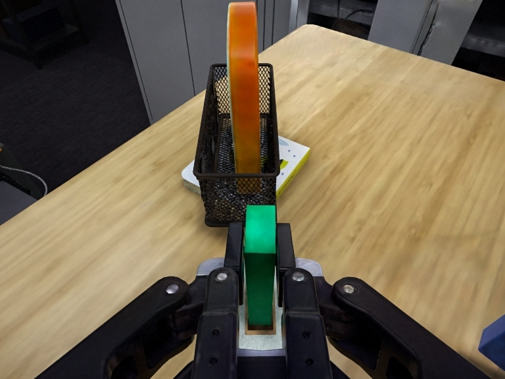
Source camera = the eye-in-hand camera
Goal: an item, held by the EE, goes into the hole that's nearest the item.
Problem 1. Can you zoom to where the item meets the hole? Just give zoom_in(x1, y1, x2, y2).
zoom_in(190, 190, 330, 330)
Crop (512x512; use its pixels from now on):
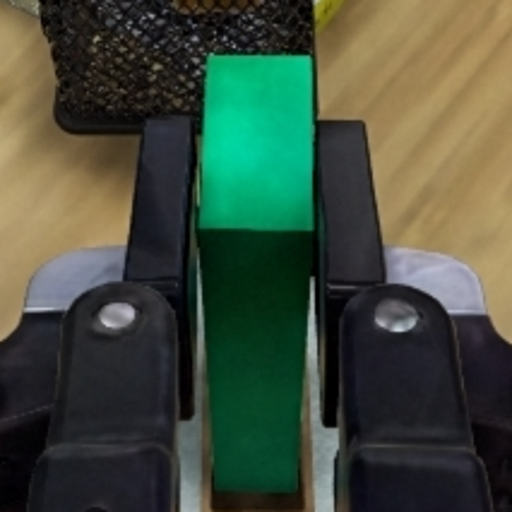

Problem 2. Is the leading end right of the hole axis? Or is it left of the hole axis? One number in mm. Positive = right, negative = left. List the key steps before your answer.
Leading end at (257,415), hole at (256,426)
Gap along the axis ≈ 0.9 mm
Pushed straight in, it lands at (256,417)
Its miss has a component of 0.5 px right
Scale that way ≈ 5.34 px/mm
Offset = 0.5 / 5.34 = 0.1 mm
Answer: 0.1

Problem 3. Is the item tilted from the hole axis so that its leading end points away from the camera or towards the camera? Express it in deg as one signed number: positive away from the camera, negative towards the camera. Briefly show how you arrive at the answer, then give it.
If it were straight, the item would be seen about 22° from end-on
It's seen about 23° from end-on
Its top leans 23 - 22 = 1° away from the camera, so its leading end points towards the camera
Answer: -1

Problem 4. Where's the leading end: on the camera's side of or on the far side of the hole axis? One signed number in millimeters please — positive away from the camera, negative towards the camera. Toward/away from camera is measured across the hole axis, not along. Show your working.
Leading end at (257,415), hole at (256,426)
Gap along the axis ≈ 0.9 mm
Pushed straight in, it lands at (256,417)
Its miss has a component of 8.9 px away from the camera
Scale that way ≈ 5.24 px/mm
Offset = 8.9 / 5.24 = 1.7 mm
Answer: 1.7

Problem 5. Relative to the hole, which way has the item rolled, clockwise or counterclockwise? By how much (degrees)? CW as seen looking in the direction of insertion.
clockwise, 2°

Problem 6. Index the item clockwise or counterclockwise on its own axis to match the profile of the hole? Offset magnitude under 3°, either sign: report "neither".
neither

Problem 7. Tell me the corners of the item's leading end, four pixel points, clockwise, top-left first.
(220,343), (296,345), (297,494), (214,491)

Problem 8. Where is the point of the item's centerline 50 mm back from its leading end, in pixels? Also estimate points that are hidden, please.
(257,282)

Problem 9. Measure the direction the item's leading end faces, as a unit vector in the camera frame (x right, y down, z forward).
[0.01, 0.67, 0.74]

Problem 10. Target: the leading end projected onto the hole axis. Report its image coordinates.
(256,424)
